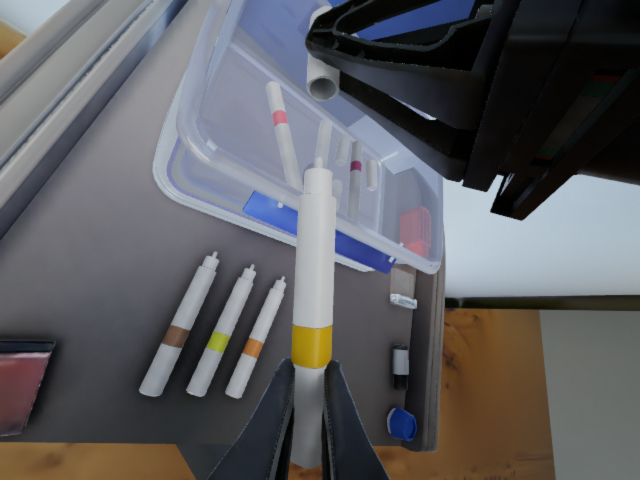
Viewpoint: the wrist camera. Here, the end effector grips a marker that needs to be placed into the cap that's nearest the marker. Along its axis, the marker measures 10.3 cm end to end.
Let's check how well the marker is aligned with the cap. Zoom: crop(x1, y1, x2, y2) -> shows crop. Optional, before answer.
crop(190, 0, 450, 260)
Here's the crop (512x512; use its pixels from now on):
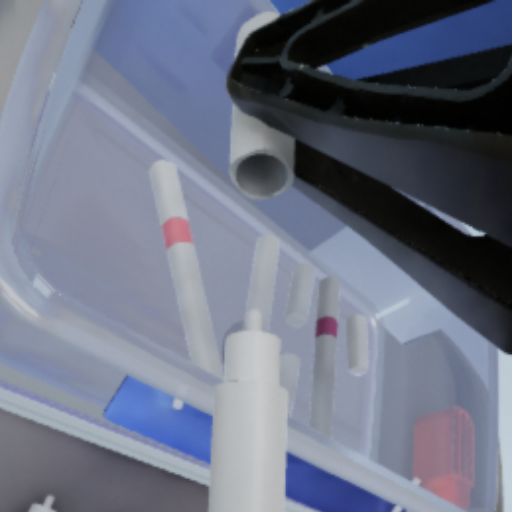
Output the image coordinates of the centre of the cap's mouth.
(261, 175)
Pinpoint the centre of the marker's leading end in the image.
(254, 309)
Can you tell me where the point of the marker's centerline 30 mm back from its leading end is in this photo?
(248, 466)
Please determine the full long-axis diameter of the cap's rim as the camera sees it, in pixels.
52 px
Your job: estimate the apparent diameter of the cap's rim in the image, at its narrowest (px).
41 px
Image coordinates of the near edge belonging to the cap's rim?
(262, 153)
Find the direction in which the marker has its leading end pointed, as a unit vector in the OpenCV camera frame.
[0.04, -0.99, 0.12]
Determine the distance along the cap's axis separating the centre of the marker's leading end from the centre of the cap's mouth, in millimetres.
33.7 mm
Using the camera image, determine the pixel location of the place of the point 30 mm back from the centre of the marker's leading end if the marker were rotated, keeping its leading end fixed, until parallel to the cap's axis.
(249, 463)
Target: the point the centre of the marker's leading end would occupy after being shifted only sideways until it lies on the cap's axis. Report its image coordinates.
(256, 319)
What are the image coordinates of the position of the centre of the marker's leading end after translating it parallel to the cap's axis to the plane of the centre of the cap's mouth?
(259, 161)
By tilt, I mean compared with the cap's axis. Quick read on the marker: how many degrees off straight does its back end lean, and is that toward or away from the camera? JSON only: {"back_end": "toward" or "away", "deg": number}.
{"back_end": "away", "deg": 7}
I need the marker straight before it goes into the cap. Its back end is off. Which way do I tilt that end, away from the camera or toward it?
Toward the camera.
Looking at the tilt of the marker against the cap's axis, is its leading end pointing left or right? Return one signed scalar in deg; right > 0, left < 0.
0
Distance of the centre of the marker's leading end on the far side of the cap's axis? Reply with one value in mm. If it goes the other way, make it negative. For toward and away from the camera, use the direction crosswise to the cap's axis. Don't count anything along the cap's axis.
-3.7
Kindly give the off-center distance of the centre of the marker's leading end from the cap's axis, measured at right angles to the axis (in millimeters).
3.8 mm
